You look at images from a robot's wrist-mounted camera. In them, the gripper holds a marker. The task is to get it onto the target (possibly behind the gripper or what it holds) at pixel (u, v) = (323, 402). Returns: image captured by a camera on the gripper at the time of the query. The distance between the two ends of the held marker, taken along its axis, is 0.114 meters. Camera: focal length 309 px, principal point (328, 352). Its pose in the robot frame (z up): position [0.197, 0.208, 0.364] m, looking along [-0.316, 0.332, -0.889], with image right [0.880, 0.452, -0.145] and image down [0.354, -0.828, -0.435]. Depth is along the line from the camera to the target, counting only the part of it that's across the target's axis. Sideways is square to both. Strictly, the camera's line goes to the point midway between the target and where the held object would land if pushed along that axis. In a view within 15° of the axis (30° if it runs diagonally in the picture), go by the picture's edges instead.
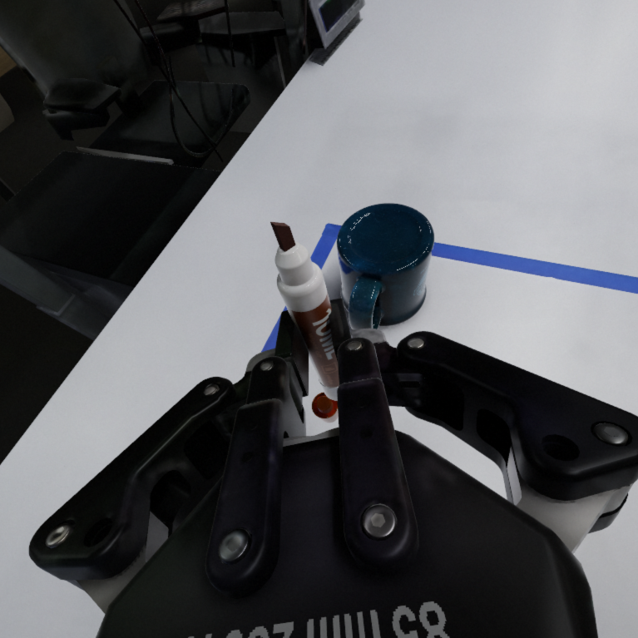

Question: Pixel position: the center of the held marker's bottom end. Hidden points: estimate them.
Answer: (338, 387)

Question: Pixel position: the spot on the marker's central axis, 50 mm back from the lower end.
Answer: (321, 340)

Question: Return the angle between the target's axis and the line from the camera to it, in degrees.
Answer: 19.2°

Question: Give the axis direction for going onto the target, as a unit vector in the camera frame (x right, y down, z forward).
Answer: [0.14, 0.44, 0.89]

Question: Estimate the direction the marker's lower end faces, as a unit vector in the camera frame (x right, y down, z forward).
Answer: [0.19, 0.54, 0.82]

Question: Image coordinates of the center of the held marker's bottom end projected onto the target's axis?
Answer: (317, 391)

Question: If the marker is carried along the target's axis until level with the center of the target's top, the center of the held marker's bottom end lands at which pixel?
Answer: (342, 399)

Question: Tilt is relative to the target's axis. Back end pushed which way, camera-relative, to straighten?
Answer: Toward the camera.

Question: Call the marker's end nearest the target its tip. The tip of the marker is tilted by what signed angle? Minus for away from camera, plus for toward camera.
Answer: +7.5°

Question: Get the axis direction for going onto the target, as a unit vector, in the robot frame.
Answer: [0.00, 0.00, -1.00]

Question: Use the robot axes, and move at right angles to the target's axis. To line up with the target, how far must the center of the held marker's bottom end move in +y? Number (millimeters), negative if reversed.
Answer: -7.5

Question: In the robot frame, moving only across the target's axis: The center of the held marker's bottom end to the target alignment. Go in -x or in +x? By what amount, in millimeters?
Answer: -x, 10.5 mm

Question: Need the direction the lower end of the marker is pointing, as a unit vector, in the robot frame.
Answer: [0.09, -0.09, -0.99]
